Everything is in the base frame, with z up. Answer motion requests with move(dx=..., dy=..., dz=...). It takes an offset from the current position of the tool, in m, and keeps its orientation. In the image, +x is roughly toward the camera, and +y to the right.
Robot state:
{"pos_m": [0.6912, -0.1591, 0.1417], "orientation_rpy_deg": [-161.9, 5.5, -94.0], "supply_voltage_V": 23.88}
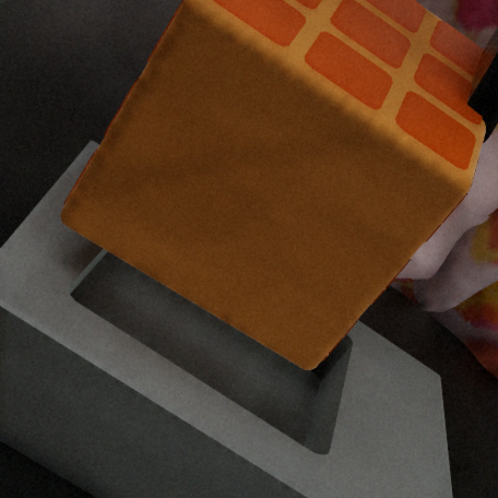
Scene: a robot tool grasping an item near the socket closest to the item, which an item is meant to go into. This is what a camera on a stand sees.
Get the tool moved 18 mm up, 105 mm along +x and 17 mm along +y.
move(dx=0.1050, dy=0.0170, dz=0.0180)
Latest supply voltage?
23.88 V
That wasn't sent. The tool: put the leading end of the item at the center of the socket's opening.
move(dx=0.0047, dy=0.0107, dz=-0.0146)
